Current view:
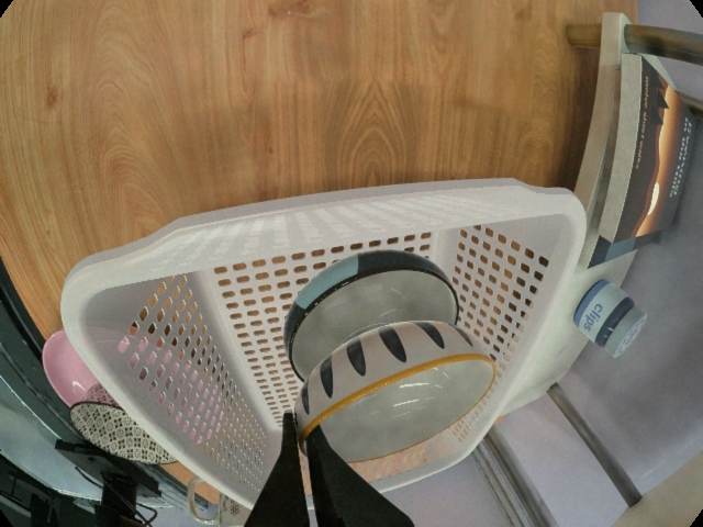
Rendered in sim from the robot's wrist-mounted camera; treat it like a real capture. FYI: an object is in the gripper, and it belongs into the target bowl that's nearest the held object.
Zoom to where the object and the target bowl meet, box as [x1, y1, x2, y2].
[180, 120, 500, 440]
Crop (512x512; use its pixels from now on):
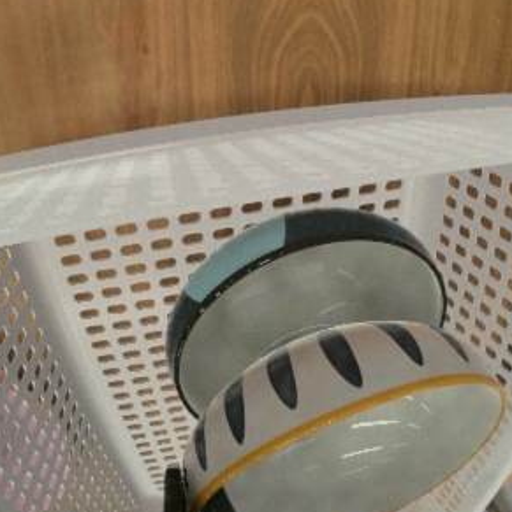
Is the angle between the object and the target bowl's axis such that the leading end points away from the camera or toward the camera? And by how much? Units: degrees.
toward, 4 deg
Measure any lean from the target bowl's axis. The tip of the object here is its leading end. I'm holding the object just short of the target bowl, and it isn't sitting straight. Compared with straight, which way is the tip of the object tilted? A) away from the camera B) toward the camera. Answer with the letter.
B
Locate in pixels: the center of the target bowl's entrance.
x=320, y=357
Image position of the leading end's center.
x=308, y=369
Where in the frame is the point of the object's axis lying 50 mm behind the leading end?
x=358, y=479
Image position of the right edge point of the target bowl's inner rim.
x=443, y=297
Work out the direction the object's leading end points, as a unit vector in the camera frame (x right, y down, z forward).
[-0.28, -0.56, 0.78]
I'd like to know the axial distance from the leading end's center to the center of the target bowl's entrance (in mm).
3 mm
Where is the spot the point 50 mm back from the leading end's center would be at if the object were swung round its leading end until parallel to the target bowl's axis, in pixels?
x=357, y=476
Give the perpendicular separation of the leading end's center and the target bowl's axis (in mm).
6 mm
